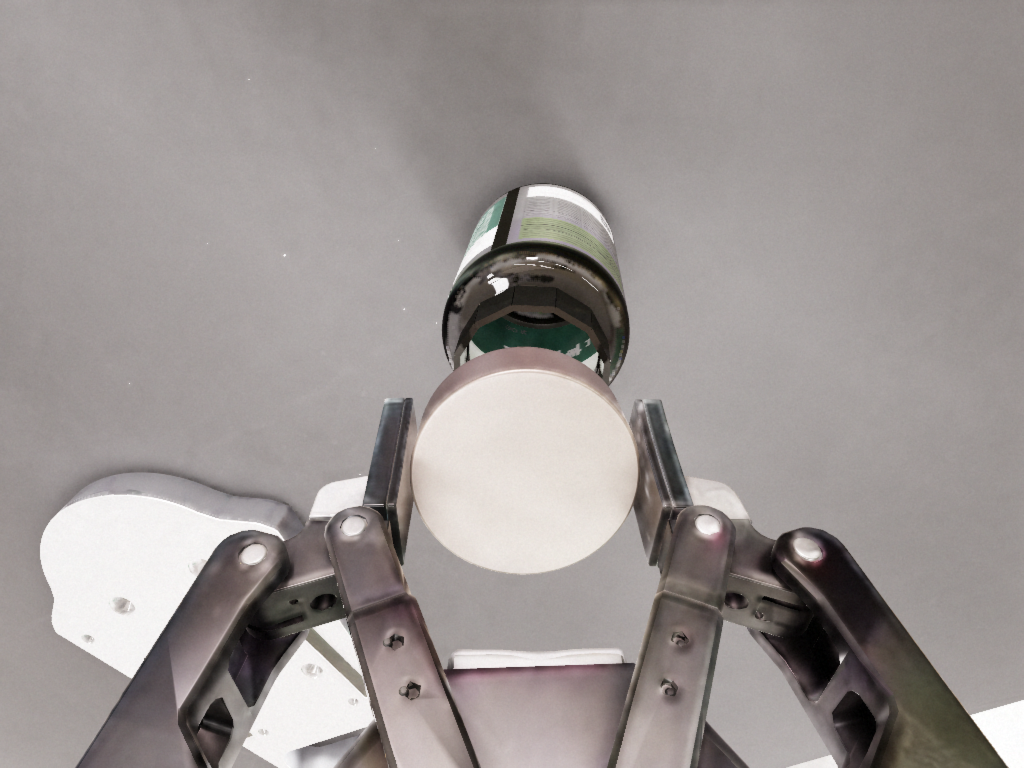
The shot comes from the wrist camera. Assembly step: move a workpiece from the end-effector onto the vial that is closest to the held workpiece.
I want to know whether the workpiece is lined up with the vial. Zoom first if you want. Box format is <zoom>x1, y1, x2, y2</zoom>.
<zoom>400, 280, 740, 620</zoom>
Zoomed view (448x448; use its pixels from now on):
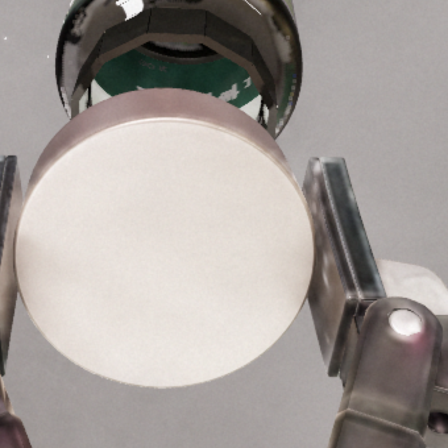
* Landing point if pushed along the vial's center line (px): (169, 135)
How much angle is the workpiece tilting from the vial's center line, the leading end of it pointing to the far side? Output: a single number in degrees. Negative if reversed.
10
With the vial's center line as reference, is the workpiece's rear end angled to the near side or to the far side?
Near side
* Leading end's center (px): (161, 218)
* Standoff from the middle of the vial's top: 32.8 mm
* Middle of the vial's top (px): (172, 128)
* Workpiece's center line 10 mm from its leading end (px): (163, 241)
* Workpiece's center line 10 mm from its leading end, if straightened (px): (158, 249)
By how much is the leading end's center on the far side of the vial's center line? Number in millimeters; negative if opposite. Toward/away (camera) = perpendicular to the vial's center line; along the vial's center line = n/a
2.0
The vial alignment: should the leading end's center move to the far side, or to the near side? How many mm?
2.0 mm to the near side
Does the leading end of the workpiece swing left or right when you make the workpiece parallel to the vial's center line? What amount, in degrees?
4° right
